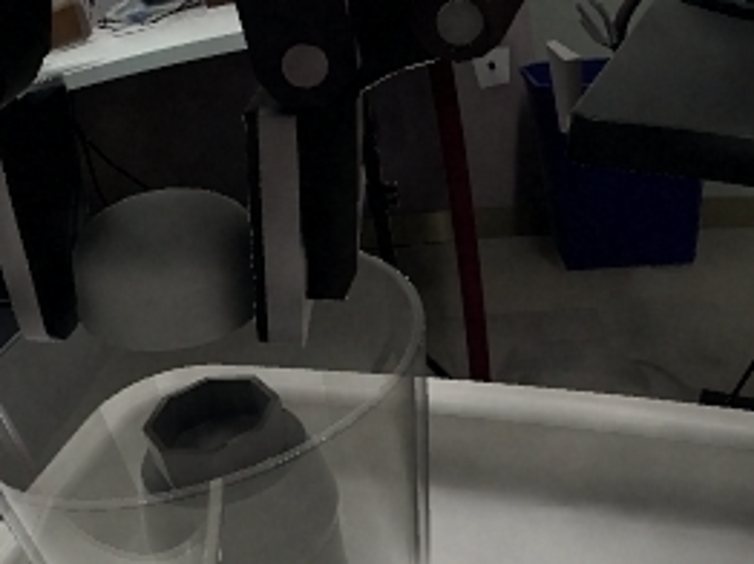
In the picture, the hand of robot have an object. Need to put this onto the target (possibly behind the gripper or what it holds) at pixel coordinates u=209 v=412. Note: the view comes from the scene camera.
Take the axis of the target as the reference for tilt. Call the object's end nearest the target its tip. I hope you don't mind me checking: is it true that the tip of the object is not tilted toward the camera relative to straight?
Yes

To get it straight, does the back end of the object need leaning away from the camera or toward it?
Away from the camera

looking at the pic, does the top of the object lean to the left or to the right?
right

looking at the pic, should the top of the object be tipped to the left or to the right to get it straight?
left

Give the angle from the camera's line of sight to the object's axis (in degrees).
57

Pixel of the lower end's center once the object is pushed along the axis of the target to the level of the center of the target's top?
(213, 417)

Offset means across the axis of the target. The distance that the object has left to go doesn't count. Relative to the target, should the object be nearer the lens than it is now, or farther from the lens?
Farther

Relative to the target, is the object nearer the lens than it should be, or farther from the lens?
Nearer

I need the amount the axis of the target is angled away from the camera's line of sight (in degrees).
58

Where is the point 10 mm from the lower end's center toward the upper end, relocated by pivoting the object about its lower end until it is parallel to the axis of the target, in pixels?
(154, 233)

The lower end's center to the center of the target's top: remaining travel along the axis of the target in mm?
25.4 mm
